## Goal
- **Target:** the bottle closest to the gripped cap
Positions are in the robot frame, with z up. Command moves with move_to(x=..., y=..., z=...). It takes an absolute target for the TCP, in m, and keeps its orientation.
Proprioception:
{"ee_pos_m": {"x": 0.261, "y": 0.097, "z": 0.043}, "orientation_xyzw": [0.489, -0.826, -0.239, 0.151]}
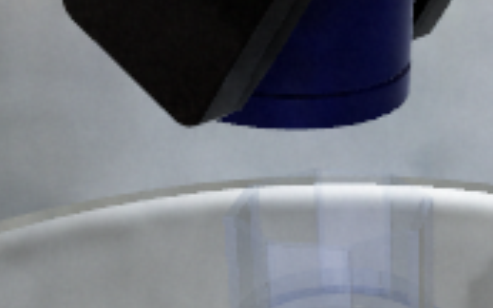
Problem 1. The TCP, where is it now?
{"x": 0.261, "y": 0.097, "z": 0.043}
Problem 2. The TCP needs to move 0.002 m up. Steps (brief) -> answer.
Now at {"x": 0.261, "y": 0.097, "z": 0.043}
Move by {"x": 0.000, "y": 0.000, "z": 0.002}
x: 0.261 + 0.000 = 0.261
y: 0.097 + 0.000 = 0.097
z: 0.043 + 0.002 = 0.045
So: move_to(x=0.261, y=0.097, z=0.045)
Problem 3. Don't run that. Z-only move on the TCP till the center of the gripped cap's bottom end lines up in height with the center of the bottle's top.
move_to(x=0.261, y=0.097, z=0.029)
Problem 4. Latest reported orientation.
[0.489, -0.826, -0.239, 0.151]
